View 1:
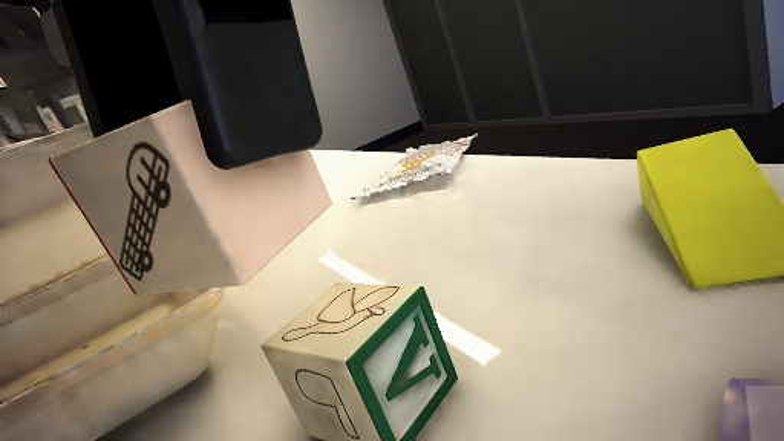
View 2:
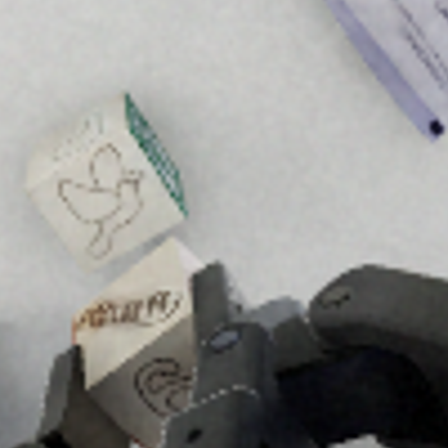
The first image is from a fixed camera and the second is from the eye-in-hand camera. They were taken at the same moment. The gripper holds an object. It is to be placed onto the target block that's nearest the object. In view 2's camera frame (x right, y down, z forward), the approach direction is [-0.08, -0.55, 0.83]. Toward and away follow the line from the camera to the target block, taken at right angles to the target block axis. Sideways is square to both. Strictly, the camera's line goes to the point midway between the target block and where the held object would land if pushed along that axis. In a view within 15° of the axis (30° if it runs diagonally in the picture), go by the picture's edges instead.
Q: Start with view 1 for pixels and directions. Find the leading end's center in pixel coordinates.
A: (238, 248)

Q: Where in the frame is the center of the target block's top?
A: (341, 314)

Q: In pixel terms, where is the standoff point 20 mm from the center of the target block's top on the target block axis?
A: (310, 243)

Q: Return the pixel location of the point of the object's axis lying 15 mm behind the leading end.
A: (200, 181)

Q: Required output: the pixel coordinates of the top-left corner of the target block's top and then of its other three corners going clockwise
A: (258, 345), (337, 280), (424, 284), (347, 363)

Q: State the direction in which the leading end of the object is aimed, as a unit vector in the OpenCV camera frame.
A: [0.36, 0.86, 0.36]

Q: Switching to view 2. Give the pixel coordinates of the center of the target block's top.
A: (106, 204)

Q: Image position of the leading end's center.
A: (161, 313)

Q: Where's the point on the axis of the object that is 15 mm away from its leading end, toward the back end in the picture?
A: (169, 353)

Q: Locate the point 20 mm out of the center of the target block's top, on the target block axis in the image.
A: (109, 241)

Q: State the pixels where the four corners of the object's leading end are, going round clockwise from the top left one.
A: (69, 315), (172, 234), (250, 310), (151, 383)

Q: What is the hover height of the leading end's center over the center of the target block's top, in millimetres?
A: 28.8 mm

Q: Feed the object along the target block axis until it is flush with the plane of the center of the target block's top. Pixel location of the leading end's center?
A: (152, 253)

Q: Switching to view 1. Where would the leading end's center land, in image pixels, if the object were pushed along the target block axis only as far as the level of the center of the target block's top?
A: (294, 365)

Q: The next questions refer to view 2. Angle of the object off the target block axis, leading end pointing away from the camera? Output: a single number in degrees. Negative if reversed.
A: -3.1

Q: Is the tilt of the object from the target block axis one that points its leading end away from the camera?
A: No

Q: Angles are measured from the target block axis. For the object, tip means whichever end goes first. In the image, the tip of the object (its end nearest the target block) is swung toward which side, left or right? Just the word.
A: left

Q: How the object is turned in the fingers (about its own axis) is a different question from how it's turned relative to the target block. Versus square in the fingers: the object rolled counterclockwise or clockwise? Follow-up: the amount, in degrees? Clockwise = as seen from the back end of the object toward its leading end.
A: Counterclockwise, 8.3°

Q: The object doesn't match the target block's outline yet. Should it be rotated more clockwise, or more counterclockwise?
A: It should be rotated more clockwise.

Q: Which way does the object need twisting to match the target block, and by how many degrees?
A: Clockwise, 10.3°

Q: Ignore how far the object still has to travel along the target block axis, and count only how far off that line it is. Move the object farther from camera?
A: No

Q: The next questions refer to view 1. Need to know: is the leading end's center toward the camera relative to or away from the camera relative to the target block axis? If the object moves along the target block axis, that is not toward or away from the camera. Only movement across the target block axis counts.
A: Toward
